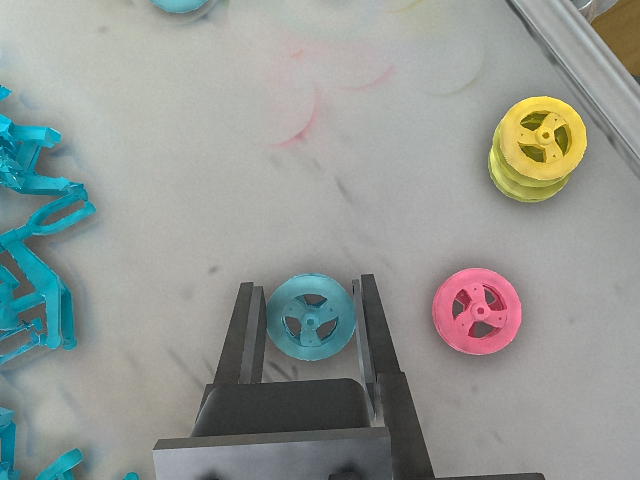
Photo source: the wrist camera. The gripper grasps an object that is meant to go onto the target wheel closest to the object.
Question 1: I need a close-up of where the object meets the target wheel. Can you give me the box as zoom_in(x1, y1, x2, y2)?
zoom_in(250, 240, 420, 410)
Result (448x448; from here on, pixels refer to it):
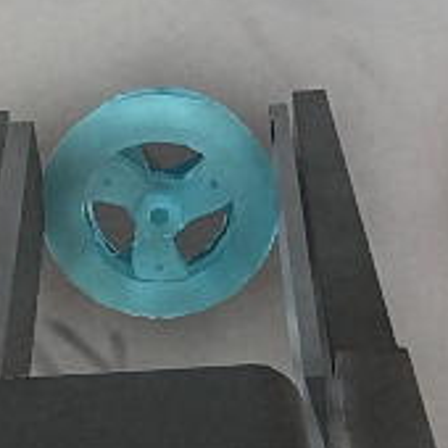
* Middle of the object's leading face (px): (159, 199)
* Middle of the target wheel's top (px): (160, 202)
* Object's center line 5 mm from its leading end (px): (158, 216)
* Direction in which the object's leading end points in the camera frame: [0.00, -0.29, 0.96]
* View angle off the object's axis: 26°
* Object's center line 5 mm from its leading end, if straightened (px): (158, 200)
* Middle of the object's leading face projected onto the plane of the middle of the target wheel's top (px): (160, 198)
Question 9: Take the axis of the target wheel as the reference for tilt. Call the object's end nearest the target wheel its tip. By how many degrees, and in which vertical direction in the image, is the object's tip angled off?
25° up
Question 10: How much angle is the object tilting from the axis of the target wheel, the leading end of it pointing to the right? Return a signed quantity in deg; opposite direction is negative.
0
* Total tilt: 25°
